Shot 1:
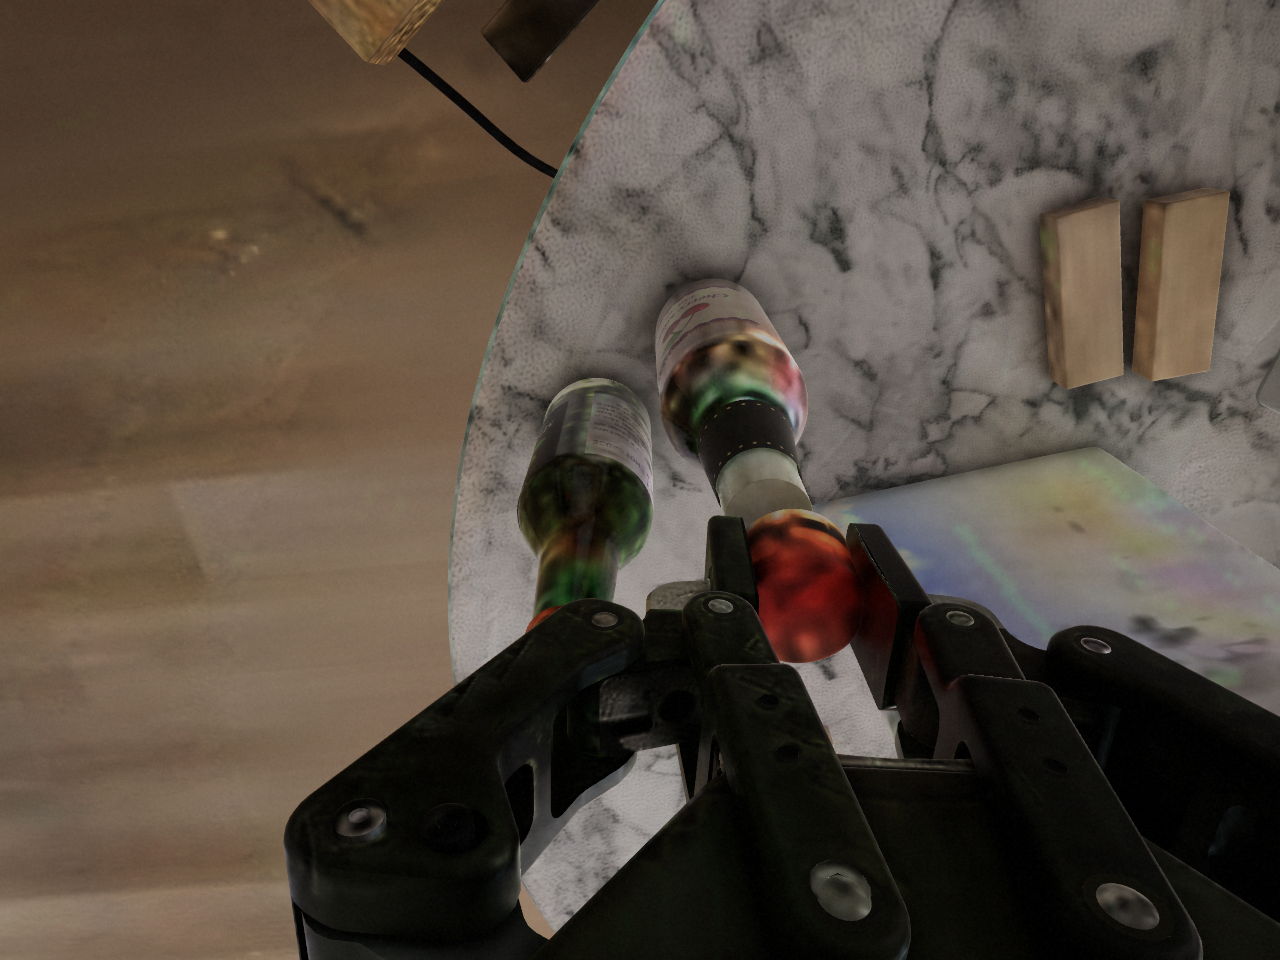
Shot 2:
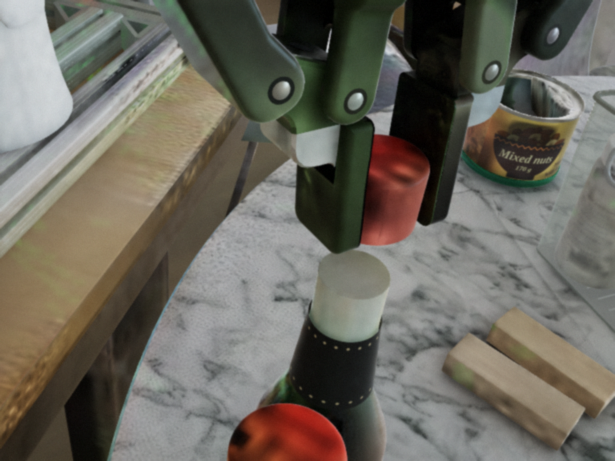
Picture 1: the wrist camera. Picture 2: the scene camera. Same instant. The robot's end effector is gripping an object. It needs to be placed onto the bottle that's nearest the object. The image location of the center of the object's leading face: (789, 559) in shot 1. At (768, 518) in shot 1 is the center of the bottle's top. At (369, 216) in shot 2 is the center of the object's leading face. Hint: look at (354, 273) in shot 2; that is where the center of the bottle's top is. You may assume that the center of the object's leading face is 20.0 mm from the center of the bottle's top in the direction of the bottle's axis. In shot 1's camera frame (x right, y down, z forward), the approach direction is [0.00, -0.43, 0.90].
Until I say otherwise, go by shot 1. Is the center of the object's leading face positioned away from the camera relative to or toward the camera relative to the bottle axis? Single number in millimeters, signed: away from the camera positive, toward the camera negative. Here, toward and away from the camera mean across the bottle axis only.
0

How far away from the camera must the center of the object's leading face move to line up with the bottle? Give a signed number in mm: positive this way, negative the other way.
0

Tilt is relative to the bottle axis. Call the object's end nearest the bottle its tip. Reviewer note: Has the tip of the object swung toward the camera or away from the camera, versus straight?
The tip has swung 2° away from the camera.

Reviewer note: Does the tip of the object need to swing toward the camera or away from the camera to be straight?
The tip needs to swing 2° toward the camera.
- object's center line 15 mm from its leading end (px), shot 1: (800, 598)
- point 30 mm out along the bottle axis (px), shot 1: (790, 587)
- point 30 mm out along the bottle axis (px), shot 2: (373, 189)
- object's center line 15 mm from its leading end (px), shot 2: (377, 170)
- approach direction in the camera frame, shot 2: [-0.12, 0.77, 0.63]
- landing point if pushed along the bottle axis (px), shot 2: (357, 270)
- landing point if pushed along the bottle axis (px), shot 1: (775, 516)
